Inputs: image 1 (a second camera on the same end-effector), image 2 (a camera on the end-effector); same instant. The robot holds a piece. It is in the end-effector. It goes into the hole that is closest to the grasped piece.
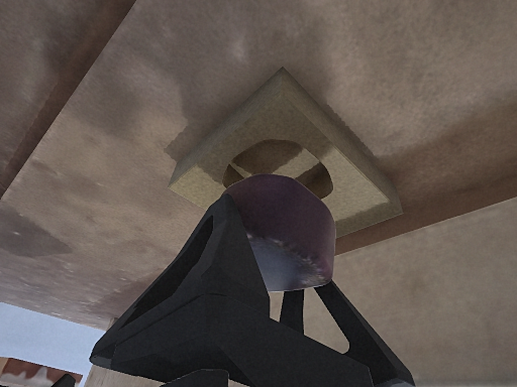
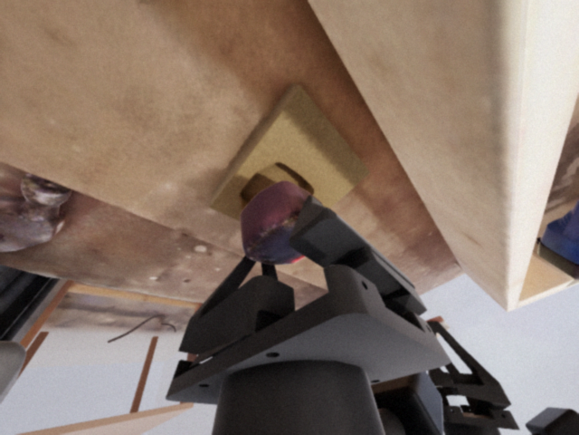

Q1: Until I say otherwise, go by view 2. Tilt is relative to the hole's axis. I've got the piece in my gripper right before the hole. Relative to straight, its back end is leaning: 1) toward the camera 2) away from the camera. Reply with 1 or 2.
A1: 2
